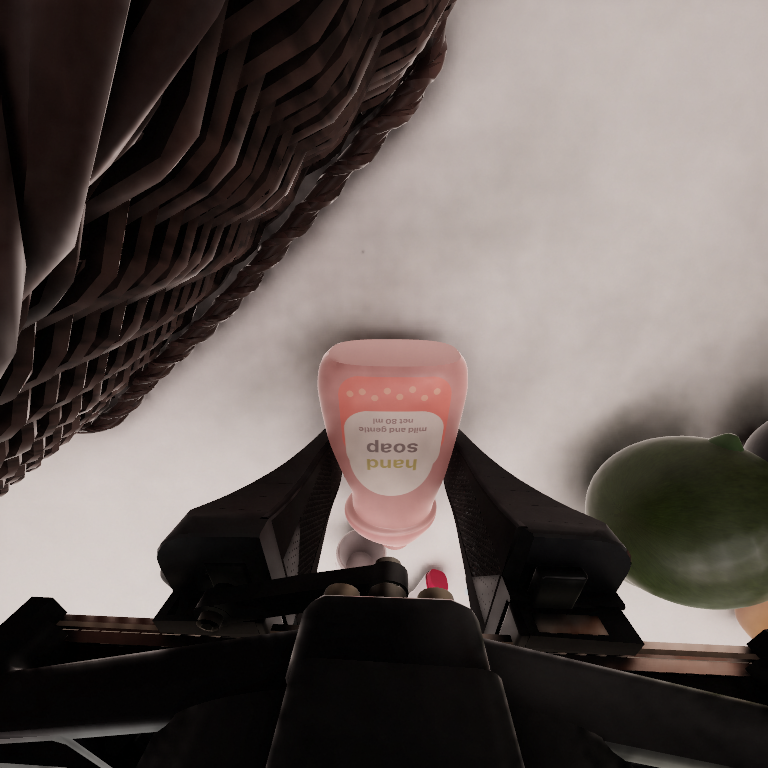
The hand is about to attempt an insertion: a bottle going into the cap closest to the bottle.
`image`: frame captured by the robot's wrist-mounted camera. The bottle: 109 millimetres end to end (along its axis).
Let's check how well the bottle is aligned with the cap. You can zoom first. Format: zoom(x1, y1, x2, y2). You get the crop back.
zoom(290, 430, 480, 620)
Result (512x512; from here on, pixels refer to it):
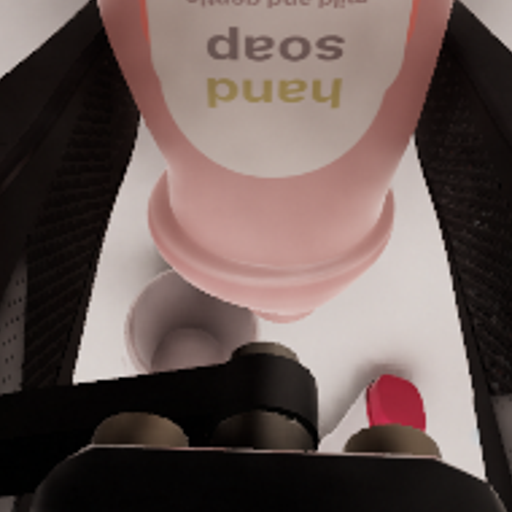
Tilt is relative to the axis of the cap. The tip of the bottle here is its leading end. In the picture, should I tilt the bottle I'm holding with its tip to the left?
Yes
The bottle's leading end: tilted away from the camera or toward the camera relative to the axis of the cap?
Away
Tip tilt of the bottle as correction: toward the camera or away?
As correction, the tip should be tilted 9.3° toward the camera.
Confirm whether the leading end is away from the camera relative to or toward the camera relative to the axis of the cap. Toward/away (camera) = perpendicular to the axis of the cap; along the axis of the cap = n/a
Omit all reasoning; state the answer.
Away
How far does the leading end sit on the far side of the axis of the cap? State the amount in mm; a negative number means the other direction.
+5
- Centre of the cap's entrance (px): [193, 323]
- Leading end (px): [281, 275]
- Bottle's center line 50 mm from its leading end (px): [289, 106]
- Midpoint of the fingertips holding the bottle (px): [275, 25]
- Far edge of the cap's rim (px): [203, 272]
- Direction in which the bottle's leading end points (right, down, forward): [-0.01, 0.87, 0.48]
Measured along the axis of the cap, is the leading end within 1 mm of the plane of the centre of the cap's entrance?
No
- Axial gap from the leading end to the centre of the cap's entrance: 12 mm
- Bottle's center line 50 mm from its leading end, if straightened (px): [315, 78]
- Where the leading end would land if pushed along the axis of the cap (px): [274, 314]
